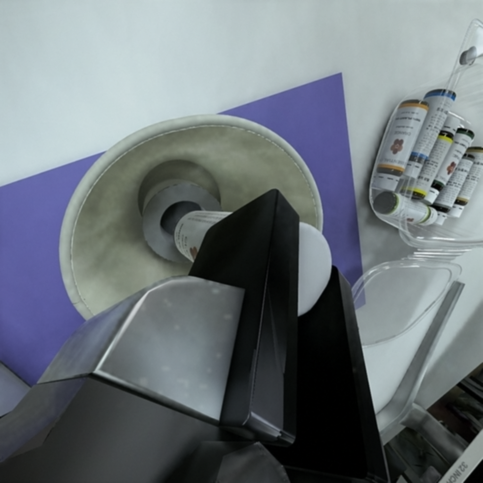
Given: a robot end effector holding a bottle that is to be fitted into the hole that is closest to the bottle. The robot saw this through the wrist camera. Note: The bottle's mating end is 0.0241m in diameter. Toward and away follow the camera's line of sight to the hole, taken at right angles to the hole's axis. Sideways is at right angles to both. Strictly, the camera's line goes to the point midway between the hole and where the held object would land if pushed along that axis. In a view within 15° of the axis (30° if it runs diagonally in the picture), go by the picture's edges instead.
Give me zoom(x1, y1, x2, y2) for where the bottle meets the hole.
zoom(140, 160, 260, 280)
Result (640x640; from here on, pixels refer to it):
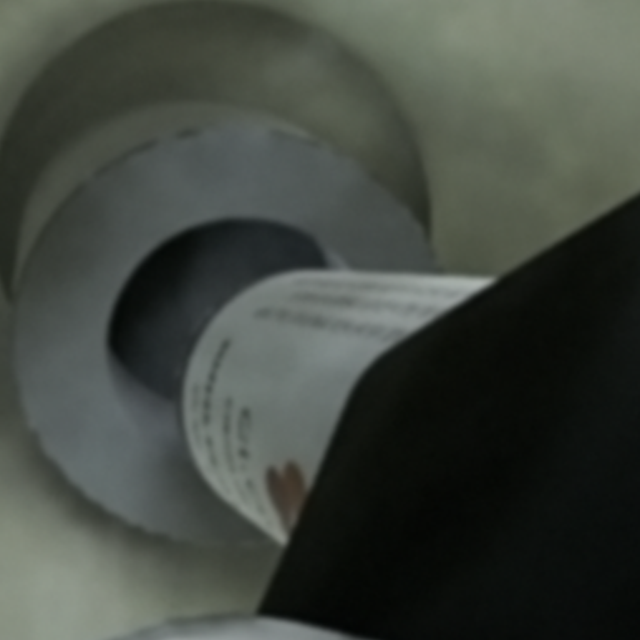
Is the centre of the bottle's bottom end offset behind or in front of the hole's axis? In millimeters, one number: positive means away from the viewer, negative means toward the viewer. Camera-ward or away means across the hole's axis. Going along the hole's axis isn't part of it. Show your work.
Leading end at x=297, y=395, hole at x=245, y=348
Gap along the axis ≈ 17.1 mm
Pushed straight in, it lands at x=269, y=349
Its miss has a component of 12.1 px away from the viewer
Scale that way ≈ 9.01 px/mm
Offset = 12.1 / 9.01 = 1.3 mm
Answer: 1.3
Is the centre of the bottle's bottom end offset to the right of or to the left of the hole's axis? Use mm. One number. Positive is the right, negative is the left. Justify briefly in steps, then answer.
Leading end at x=297, y=395, hole at x=245, y=348
Gap along the axis ≈ 17.1 mm
Pushed straight in, it lands at x=269, y=349
Its miss has a component of 20.5 px to the right
Scale that way ≈ 9.43 px/mm
Offset = 20.5 / 9.43 = 2.2 mm
Answer: 2.2
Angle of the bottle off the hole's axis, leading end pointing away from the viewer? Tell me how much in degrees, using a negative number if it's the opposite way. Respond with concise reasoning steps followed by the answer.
Leading end at x=297, y=395
10 mm back along its center line: x=329, y=405
If it were straight, that would be at x=317, y=427
The difference has a component of 12.6 px toward the viewer
At about 10.55 px/mm, that's 12.6 / 10.55 = 1.2 mm
Its tail end leans asin(1.2 / 10) = 7° that way, so its leading end points away from the viewer
Answer: 7
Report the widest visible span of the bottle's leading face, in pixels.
246 px
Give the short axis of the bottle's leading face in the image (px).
239 px
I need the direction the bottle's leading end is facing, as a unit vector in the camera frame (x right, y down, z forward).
[-0.46, -0.12, 0.88]
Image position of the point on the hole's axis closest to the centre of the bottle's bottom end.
x=270, y=394
